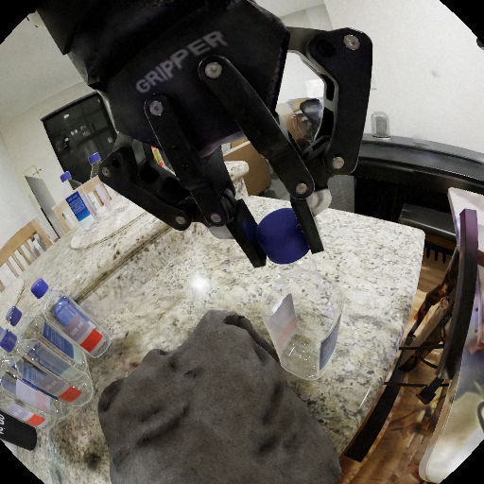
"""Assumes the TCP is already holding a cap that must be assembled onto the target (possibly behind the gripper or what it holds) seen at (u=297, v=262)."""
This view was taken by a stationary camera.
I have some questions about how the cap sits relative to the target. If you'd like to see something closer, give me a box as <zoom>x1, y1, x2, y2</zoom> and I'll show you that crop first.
<zoom>240, 190, 350, 300</zoom>
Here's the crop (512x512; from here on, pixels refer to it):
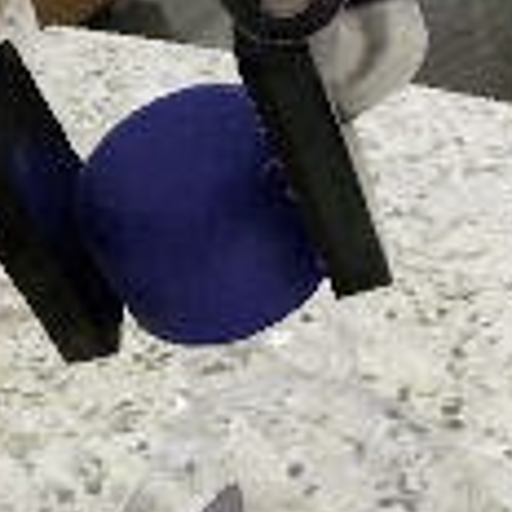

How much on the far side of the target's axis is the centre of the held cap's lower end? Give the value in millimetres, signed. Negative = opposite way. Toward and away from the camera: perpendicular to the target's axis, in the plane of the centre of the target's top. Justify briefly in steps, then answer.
Lower end at (229, 256), target at (268, 340)
Gap along the axis ≈ 13.9 mm
Pushed straight on, it lands at (242, 330)
Its miss has a component of 14.4 px away from the camera
Scale that way ≈ 4.87 px/mm
Offset = 14.4 / 4.87 = 3.0 mm
Final answer: 3.0

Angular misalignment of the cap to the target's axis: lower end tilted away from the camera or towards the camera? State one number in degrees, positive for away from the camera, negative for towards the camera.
4

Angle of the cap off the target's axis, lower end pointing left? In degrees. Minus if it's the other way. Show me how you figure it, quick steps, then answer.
Lower end at (229, 256)
20 mm back along its center line: (174, 148)
If it were straight, that would be at (207, 132)
The difference has a component of 35.2 px left
At about 8.1 px/mm, that's 35.2 / 8.1 = 4.3 mm
Its back end leans asin(4.3 / 20) = 12° that way, so its lower end points right
Final answer: -12

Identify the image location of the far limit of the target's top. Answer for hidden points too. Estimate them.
(258, 281)

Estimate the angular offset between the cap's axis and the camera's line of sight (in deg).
48

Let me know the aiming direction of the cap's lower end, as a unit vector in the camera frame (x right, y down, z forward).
[0.48, 0.67, 0.57]

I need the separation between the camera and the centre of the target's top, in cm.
14.3 cm

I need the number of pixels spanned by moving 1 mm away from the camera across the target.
4.9

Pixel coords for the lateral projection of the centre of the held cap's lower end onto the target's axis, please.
(257, 266)
